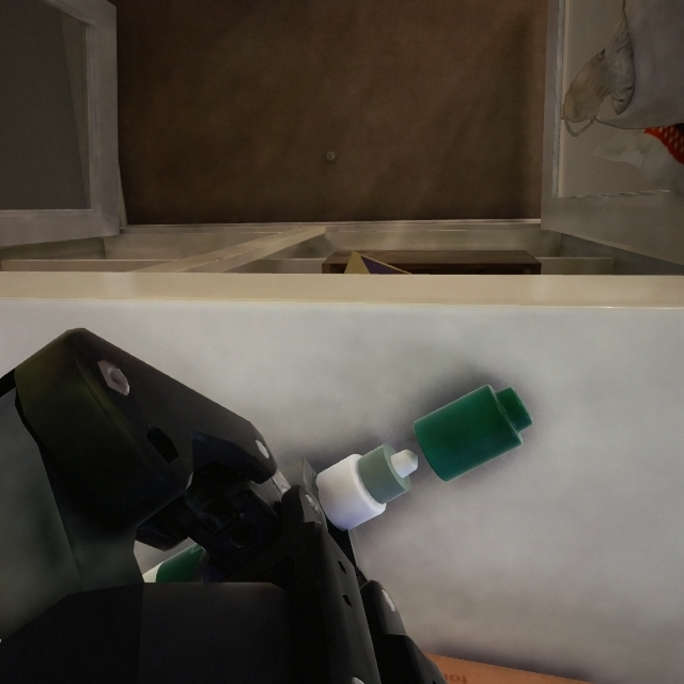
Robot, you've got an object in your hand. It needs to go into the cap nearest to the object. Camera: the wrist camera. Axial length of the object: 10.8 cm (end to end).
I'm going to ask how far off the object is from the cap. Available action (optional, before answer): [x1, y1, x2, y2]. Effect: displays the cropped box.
[260, 320, 480, 540]
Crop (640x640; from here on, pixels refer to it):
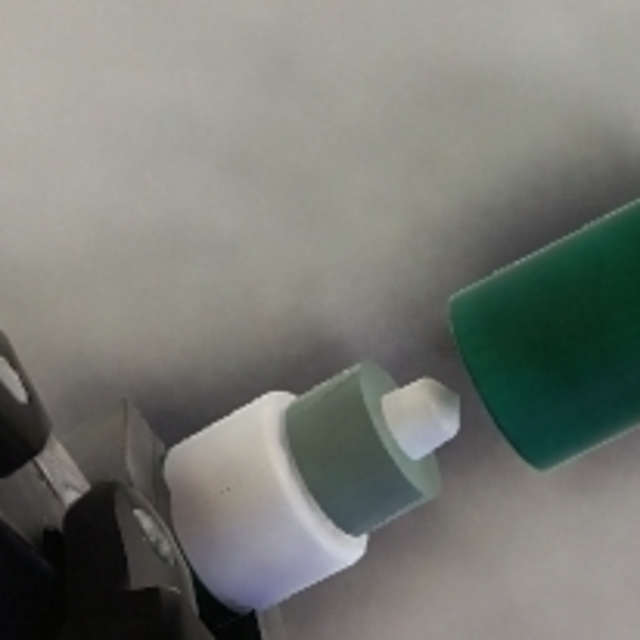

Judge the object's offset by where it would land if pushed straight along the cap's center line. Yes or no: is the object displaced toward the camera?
Yes

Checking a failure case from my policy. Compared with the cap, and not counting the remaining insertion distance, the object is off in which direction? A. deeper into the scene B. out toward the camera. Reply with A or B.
B
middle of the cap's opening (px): [497, 382]
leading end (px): [459, 395]
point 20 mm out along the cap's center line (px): [323, 471]
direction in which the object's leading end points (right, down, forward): [0.81, -0.52, -0.26]
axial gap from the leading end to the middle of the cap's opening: 3 mm
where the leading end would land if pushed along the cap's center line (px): [489, 380]
